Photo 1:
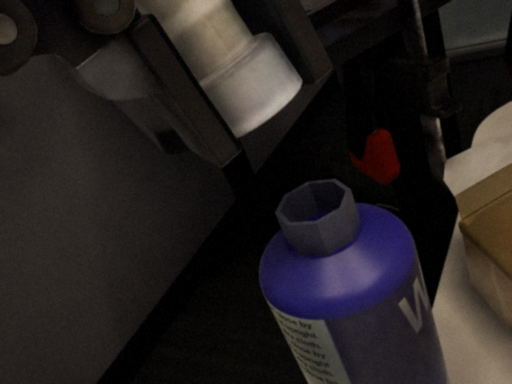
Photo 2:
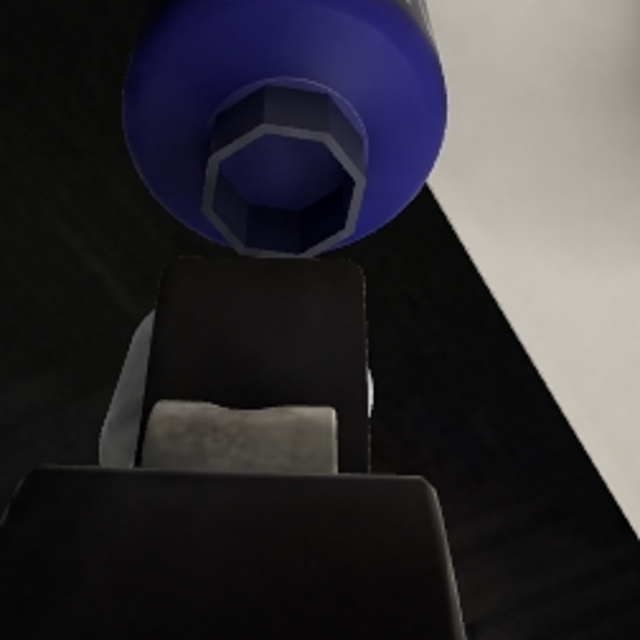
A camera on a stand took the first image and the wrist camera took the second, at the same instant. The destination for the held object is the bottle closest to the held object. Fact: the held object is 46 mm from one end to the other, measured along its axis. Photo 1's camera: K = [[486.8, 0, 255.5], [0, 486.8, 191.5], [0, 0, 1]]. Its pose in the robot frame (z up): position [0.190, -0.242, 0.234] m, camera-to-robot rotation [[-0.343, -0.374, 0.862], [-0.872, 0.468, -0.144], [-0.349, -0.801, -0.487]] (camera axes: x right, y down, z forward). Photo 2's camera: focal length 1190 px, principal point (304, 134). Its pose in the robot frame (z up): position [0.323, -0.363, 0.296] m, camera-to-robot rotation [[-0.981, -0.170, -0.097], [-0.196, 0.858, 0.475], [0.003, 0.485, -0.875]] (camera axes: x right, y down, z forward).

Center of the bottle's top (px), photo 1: (312, 201)
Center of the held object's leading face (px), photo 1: (256, 110)
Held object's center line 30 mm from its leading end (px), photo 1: (189, 12)
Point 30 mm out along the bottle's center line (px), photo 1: (279, 112)
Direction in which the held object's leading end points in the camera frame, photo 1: [0.56, 0.74, 0.38]
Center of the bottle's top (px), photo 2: (283, 195)
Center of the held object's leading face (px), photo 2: (251, 374)
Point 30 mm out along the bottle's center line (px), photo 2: (279, 330)
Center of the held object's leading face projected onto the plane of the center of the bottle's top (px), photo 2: (259, 222)
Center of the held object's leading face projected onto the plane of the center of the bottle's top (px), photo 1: (294, 205)

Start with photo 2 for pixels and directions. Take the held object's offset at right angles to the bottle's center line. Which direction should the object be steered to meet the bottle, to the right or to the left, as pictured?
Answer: It should be steered to the right.

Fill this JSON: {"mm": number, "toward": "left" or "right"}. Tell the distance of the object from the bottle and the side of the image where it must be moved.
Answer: {"mm": 3.2, "toward": "right"}

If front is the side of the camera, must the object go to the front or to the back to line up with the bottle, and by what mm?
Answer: To the front, 4.6 mm.

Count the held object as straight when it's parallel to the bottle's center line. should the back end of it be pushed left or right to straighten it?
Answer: right

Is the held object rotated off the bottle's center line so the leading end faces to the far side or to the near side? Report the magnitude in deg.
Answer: Near side, 10 degrees

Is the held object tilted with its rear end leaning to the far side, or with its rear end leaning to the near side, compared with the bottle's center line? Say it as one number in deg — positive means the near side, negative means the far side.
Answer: -10

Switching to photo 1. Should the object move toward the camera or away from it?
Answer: toward
